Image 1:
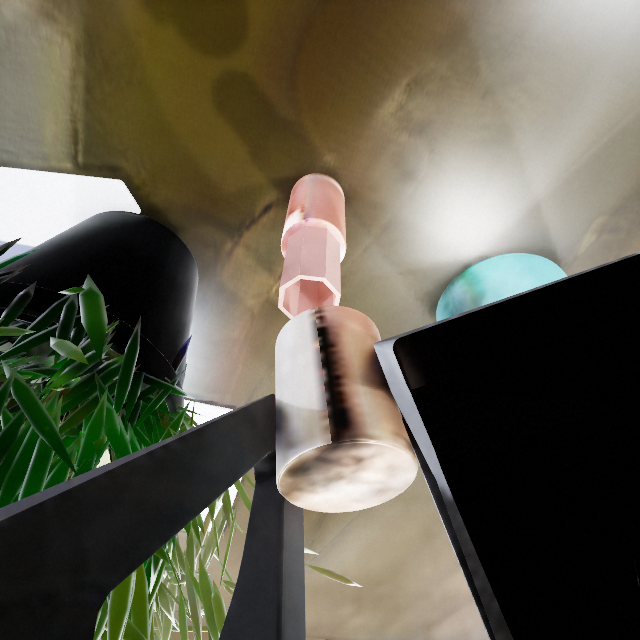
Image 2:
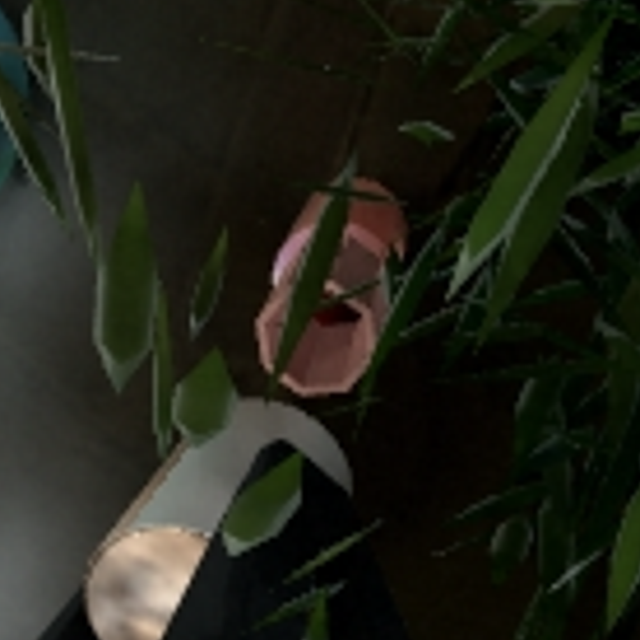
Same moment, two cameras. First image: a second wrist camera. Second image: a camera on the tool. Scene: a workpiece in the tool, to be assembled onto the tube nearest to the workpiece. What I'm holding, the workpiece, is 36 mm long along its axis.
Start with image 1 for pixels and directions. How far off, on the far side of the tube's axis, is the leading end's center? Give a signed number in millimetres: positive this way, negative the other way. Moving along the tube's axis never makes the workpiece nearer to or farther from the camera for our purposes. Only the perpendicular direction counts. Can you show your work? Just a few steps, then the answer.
Image 1: leading end at (327, 345), tube at (309, 301)
Image 2: leading end at (265, 478), tube at (315, 339)
Let g be the gap along the axis, d the offset away from image 1's camera, and s the offset to the right in image 1
s ≈ 5.9 mm
In image 1 it looks 10.5 mm out along the axis: 0.62 g + 0.79 d - 0.03 s = 10.5
In image 2 it looks 21.4 mm out along the axis: 0.35 g - 0.82 d + 0.46 s = 21.4
Solving: g = 30.0 mm, d = -10.0 mm
Final answer: -10.0
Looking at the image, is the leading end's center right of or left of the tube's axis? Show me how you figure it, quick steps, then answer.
Leading end at (327, 345), tube at (309, 301)
Gap along the axis ≈ 29.9 mm
Pushed straight on, it lands at (329, 276)
Its miss has a component of 18.9 px right
Scale that way ≈ 3.2 px/mm
Offset = 18.9 / 3.2 = 5.9 mm
Final answer: Right
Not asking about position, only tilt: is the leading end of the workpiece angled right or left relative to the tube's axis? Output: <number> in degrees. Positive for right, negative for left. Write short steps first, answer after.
Leading end at (327, 345)
30 mm back along its center line: (343, 453)
If it were straight, that would be at (325, 454)
The difference has a component of 18.5 px right
At about 5.2 px/mm, that's 18.5 / 5.2 = 3.6 mm
Its rear end leans asin(3.6 / 30) = 7° that way, so its leading end points left
Final answer: -7
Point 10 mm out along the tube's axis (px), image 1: (307, 321)
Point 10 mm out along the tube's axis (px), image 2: (308, 360)
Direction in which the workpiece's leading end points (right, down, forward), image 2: [0.32, -0.31, 0.89]
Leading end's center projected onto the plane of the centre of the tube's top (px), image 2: (293, 399)
